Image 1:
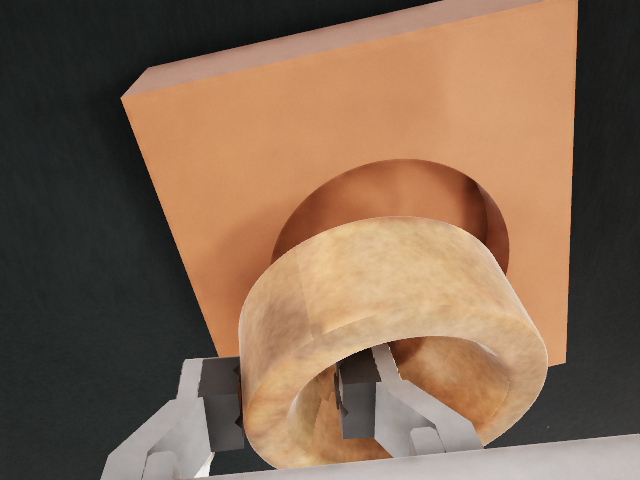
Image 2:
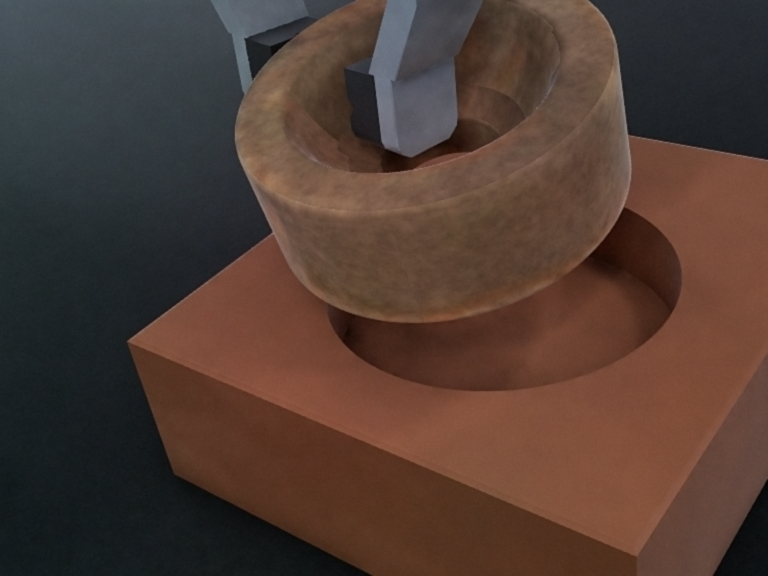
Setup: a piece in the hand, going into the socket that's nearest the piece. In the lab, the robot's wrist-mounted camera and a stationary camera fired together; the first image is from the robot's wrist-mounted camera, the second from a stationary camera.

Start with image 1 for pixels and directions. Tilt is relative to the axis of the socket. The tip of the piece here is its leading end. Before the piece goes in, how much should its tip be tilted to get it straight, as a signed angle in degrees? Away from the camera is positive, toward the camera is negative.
+13°
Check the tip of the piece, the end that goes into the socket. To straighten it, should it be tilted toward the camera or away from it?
Away from it
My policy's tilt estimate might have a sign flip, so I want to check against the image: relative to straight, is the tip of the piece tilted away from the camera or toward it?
The tip is tilted toward the camera.
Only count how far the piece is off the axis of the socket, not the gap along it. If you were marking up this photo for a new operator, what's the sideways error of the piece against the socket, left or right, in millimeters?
Left, 10.4 mm
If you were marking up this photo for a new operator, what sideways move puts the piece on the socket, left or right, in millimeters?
Right, 10.4 mm
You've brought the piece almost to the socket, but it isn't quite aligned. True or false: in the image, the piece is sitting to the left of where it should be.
True
